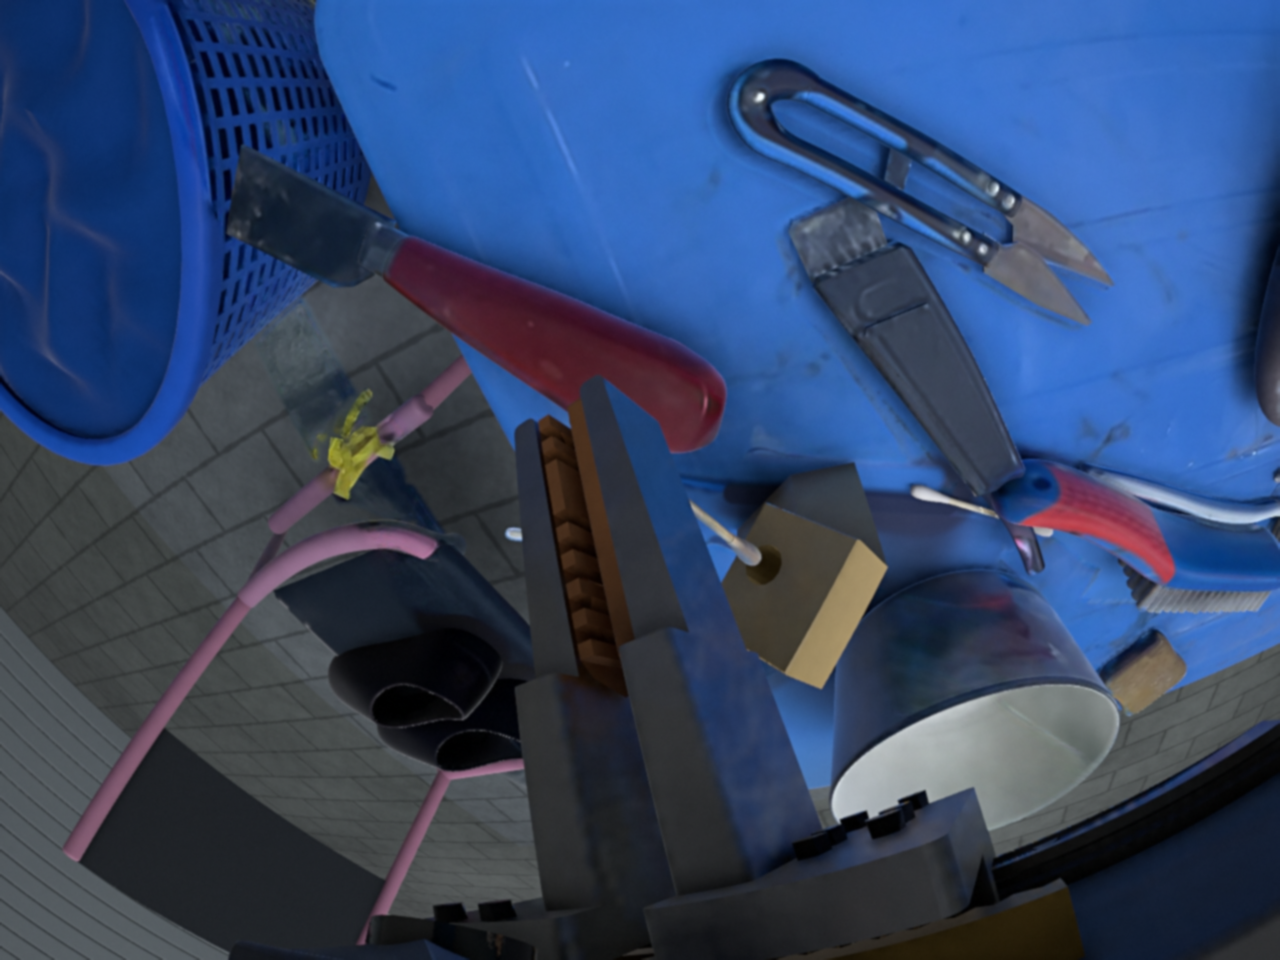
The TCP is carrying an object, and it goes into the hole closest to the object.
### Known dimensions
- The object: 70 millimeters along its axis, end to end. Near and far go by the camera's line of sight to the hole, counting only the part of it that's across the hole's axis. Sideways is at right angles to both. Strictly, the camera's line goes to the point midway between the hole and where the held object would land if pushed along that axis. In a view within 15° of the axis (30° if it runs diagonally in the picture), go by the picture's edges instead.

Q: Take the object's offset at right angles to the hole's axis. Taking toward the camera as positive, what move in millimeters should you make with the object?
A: -2.4 mm

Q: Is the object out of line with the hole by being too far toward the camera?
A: Yes

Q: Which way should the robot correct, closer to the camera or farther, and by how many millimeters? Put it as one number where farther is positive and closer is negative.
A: +2.4 mm

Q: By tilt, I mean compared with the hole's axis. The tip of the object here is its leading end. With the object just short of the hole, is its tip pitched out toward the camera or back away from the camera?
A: Back away from the camera

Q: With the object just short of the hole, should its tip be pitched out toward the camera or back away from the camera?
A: Out toward the camera
